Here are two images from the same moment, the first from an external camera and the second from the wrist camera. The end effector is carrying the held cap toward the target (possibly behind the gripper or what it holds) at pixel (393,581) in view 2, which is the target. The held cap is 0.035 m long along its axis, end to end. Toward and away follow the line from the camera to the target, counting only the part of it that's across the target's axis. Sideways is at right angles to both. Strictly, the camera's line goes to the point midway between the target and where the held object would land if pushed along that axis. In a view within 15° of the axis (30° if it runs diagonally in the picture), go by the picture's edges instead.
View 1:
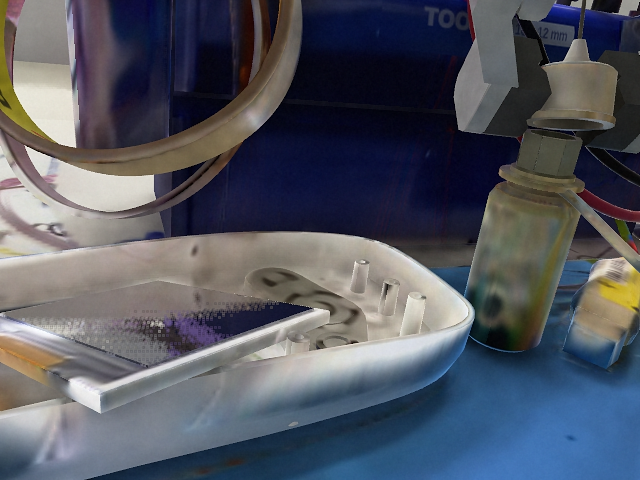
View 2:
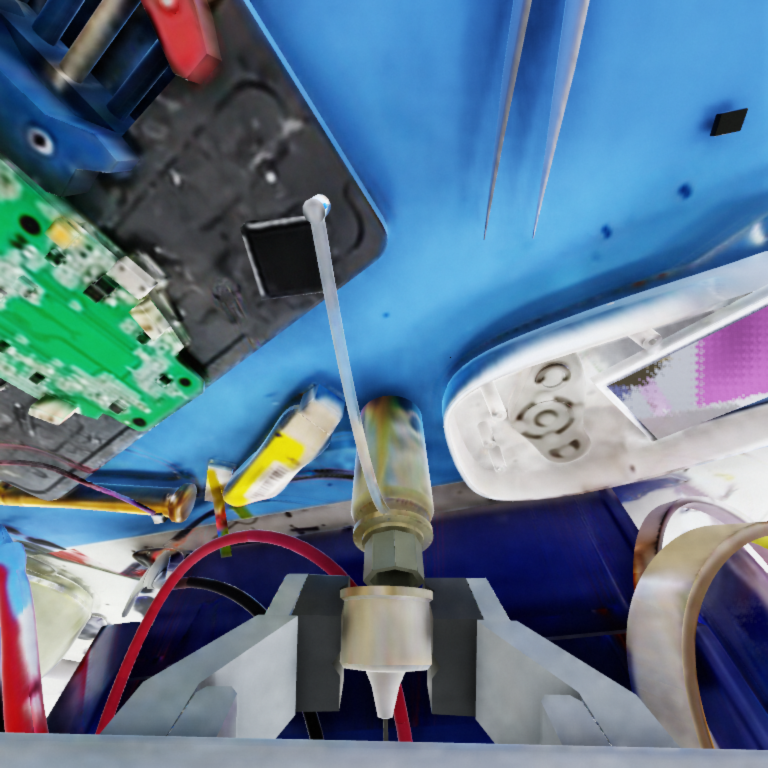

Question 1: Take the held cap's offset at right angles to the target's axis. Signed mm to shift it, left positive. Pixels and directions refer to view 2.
-1.7 mm

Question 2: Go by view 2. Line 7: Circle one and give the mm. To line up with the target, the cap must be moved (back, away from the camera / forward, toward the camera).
Back, away from the camera, 2.0 mm

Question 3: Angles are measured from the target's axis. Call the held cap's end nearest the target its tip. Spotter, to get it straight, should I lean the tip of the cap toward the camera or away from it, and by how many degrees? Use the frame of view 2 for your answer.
Away from the camera, 17°

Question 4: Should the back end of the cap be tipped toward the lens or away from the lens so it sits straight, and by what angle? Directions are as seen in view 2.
Toward the lens, 17°

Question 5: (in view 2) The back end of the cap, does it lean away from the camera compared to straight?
Yes
